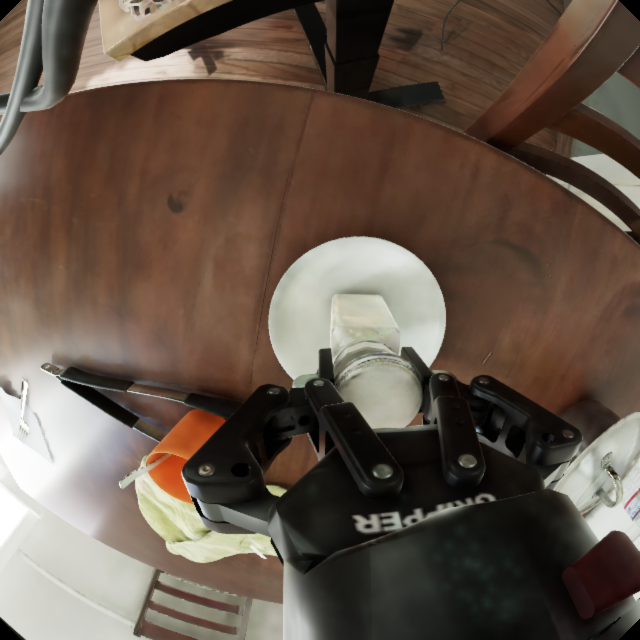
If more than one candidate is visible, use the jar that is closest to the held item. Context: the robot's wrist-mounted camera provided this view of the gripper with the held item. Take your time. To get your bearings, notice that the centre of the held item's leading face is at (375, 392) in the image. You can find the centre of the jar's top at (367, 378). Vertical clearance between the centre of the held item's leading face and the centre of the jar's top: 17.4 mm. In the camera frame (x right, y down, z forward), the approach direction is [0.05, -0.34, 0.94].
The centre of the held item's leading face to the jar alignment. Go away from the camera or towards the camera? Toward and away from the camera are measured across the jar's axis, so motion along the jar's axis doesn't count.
away
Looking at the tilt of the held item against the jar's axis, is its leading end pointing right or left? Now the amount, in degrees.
3 deg left
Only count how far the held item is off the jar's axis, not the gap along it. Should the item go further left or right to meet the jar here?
left
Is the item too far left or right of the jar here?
right
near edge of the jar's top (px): (361, 347)
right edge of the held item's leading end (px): (419, 382)
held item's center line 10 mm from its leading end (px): (379, 404)
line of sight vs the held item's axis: 34 deg
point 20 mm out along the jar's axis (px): (371, 400)
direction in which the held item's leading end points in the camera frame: [0.00, -0.32, 0.95]
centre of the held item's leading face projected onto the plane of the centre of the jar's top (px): (372, 374)
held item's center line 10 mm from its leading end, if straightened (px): (378, 404)
